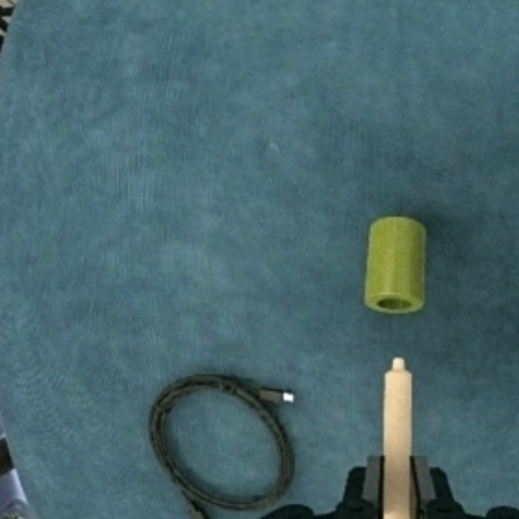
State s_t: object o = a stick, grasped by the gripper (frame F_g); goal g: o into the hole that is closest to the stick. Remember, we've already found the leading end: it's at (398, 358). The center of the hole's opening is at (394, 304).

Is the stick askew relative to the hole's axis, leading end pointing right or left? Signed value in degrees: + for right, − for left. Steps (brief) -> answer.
Leading end at (398, 358)
50 mm back along its center line: (396, 478)
If it were straight, that would be at (394, 478)
The difference has a component of 2.1 px right
At about 2.48 px/mm, that's 2.1 / 2.48 = 0.8 mm
Its back end leans asin(0.8 / 50) = 1° that way, so its leading end points left
Answer: -1
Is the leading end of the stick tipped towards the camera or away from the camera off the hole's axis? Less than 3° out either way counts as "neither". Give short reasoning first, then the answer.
If it were straight, the stick would be seen about 79° from end-on
It's seen about 80° from end-on
Its back end leans 80 - 79 = 1° away from the camera, so its leading end points towards the camera
Answer: neither
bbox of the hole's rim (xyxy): [376, 298, 411, 309]
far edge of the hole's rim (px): (394, 309)
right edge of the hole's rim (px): (411, 305)
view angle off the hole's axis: 72°
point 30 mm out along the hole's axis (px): (391, 370)
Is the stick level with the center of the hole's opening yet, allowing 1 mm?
no
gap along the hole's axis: 25.6 mm
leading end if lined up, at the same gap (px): (391, 360)
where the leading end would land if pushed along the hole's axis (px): (401, 300)
